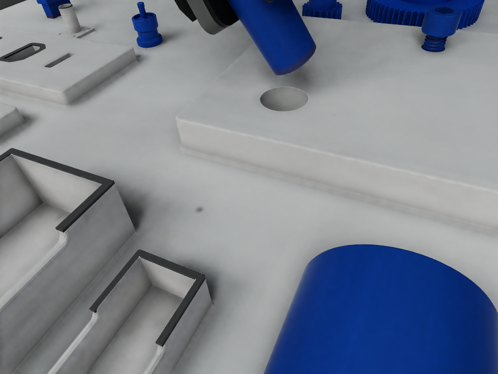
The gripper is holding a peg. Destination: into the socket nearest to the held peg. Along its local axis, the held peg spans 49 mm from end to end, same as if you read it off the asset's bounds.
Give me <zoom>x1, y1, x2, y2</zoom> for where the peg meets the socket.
<zoom>200, 0, 370, 170</zoom>
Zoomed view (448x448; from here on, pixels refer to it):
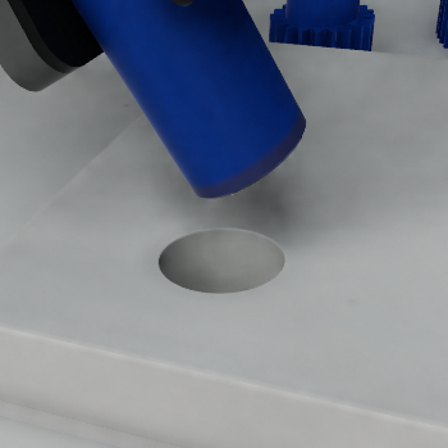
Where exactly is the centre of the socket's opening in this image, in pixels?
(221, 258)
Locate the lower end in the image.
(249, 158)
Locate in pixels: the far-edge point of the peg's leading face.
(249, 131)
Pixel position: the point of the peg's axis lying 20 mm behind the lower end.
(165, 14)
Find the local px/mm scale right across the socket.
7.4
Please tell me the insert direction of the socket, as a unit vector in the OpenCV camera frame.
[0.06, 0.72, 0.69]
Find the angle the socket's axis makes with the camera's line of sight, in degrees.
60°
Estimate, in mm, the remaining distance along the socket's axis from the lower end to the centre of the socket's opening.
13.0 mm
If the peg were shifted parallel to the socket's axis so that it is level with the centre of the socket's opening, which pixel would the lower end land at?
(247, 250)
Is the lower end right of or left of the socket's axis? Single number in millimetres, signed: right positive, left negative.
3.5
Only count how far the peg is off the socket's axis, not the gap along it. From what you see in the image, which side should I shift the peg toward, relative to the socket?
The left
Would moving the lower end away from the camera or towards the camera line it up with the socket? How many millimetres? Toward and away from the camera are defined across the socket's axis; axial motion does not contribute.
Towards, 2.0 mm
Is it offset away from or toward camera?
Away
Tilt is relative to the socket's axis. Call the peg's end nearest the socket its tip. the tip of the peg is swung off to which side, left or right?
right
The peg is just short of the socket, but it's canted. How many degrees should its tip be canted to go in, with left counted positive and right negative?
+30°
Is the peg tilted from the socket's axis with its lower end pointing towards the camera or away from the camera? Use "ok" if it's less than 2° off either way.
ok
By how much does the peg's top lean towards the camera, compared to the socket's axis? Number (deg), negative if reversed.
0
